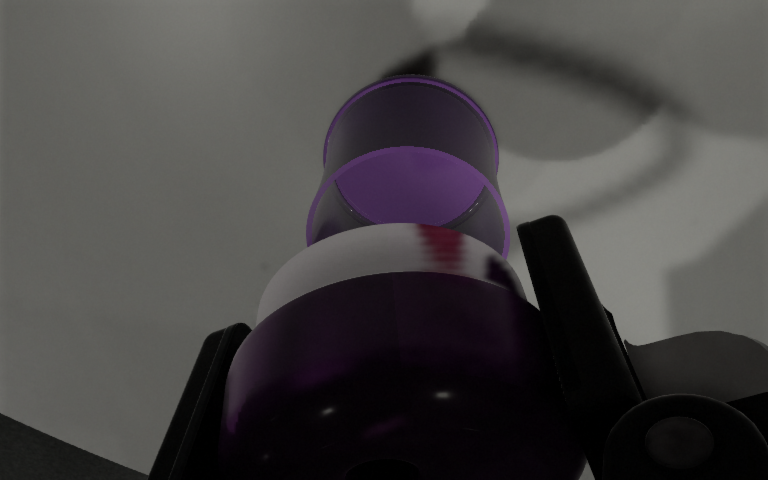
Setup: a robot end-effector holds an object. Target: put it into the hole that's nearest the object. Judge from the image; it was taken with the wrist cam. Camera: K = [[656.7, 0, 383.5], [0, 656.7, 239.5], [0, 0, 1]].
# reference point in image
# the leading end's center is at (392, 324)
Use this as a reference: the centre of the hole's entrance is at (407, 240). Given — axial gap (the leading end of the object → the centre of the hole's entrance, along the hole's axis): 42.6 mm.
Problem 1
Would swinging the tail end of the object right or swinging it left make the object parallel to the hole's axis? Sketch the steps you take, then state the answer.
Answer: Leading end at (392, 324)
20 mm back along its center line: (403, 444)
If it were straight, that would be at (386, 426)
The difference has a component of 18.5 px right
At about 8.01 px/mm, that's 18.5 / 8.01 = 2.3 mm
Its tail end leans asin(2.3 / 20) = 7° that way, so its leading end points left
=> left

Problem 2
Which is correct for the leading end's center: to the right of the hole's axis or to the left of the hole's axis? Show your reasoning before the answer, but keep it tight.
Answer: Leading end at (392, 324), hole at (407, 240)
Gap along the axis ≈ 42.6 mm
Pushed straight in, it lands at (400, 194)
Its miss has a component of 9.0 px left
Scale that way ≈ 4.79 px/mm
Offset = 9.0 / 4.79 = 1.9 mm
=> left

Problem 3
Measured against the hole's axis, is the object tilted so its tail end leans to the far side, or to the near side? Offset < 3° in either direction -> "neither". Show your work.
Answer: Leading end at (392, 324)
20 mm back along its center line: (403, 444)
If it were straight, that would be at (386, 426)
The difference has a component of 20.5 px to the far side
At about 5.61 px/mm, that's 20.5 / 5.61 = 3.7 mm
Its tail end leans asin(3.7 / 20) = 11° that way, so its leading end points to the near side
=> far side

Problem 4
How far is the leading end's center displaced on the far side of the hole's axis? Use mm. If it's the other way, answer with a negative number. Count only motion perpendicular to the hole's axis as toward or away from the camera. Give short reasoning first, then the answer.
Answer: Leading end at (392, 324), hole at (407, 240)
Gap along the axis ≈ 42.6 mm
Pushed straight in, it lands at (400, 194)
Its miss has a component of 46.3 px to the near side
Scale that way ≈ 4.18 px/mm
Offset = 46.3 / 4.18 = 11.1 mm
=> -11.1

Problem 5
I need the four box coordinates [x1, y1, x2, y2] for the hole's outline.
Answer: [311, 151, 504, 317]

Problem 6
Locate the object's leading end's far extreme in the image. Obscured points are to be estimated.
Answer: (387, 402)

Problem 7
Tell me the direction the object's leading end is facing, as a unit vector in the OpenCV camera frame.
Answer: [-0.06, -0.67, 0.74]

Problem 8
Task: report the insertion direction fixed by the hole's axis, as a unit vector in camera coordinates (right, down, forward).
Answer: [0.05, -0.52, 0.85]

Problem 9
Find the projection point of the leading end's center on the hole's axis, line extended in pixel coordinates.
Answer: (402, 380)
